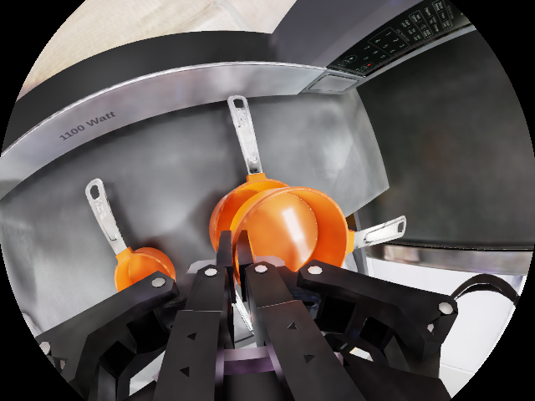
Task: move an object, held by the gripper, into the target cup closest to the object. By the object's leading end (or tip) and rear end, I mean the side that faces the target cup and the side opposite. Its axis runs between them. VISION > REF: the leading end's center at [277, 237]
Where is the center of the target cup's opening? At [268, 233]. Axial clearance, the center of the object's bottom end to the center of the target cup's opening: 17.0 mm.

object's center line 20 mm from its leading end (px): [288, 245]
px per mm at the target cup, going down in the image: 1.2
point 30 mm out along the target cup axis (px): [288, 237]
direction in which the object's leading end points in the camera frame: [-0.28, -0.09, 0.96]
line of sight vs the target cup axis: 26°
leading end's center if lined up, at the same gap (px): [278, 235]
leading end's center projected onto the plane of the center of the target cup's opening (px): [267, 234]

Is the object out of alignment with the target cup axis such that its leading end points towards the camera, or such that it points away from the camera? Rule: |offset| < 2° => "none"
away

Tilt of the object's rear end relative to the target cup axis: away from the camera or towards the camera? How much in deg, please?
6° towards

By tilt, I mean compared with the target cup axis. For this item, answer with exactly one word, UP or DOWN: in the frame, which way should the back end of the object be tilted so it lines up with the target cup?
UP

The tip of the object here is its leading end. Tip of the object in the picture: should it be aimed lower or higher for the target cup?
lower

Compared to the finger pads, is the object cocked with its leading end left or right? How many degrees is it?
5° left
